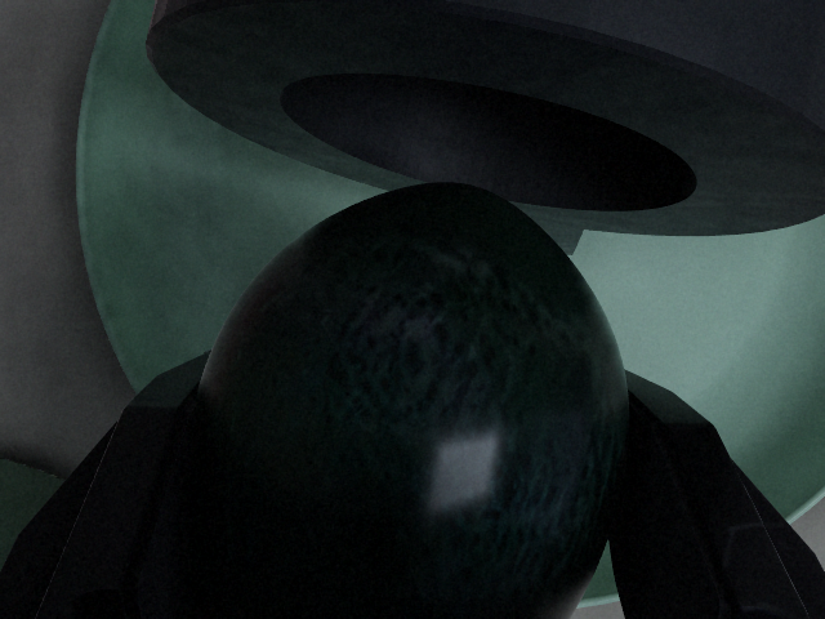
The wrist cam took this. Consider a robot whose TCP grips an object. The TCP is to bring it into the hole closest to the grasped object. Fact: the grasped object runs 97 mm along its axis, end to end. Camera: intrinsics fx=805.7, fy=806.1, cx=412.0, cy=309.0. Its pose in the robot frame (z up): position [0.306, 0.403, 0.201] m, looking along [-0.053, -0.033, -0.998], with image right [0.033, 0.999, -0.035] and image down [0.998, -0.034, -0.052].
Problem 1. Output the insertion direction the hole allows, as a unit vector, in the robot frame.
[-0.97, 0.24, 0.00]
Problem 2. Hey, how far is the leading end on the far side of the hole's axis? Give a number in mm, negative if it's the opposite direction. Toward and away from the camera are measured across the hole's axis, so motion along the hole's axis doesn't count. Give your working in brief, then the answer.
Leading end at x=472, y=185, hole at x=483, y=155
Gap along the axis ≈ 6.5 mm
Pushed straight in, it lands at x=482, y=136
Its miss has a component of 17.5 px nearer to the camera
Scale that way ≈ 1.91 px/mm
Offset = 17.5 / 1.91 = 9.2 mm
Final answer: -9.2
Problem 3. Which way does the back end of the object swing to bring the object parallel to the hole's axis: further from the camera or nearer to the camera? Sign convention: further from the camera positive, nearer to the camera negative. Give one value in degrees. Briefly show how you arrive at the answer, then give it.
If it were straight, the object would be seen about 78° from end-on
It's seen about 89° from end-on
Its back end leans 89 - 78 = 11° further from the camera, so its leading end points nearer to the camera
Final answer: -11
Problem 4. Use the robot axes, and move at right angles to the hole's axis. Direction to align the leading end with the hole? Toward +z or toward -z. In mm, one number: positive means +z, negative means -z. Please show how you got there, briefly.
Move to the right ≈ 0.7 mm, along [0.24, 0.97, 0.00]
Move further from the camera ≈ 9.2 mm, along [0.00, 0.00, -1.00]
z: 0.7 × 0.0 + 9.2 × -1.0 = -9.2 mm
Final answer: -9.2
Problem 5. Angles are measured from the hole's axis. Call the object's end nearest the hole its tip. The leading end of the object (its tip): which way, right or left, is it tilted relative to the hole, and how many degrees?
Right, 2°
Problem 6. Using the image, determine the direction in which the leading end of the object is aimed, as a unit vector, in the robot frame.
[-0.94, 0.27, 0.19]
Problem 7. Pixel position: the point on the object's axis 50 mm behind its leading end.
x=383, y=539
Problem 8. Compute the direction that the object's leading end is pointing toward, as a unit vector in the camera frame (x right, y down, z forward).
[0.24, -0.96, -0.15]
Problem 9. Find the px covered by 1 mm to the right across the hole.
7.1
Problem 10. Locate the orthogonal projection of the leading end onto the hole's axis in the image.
x=474, y=199
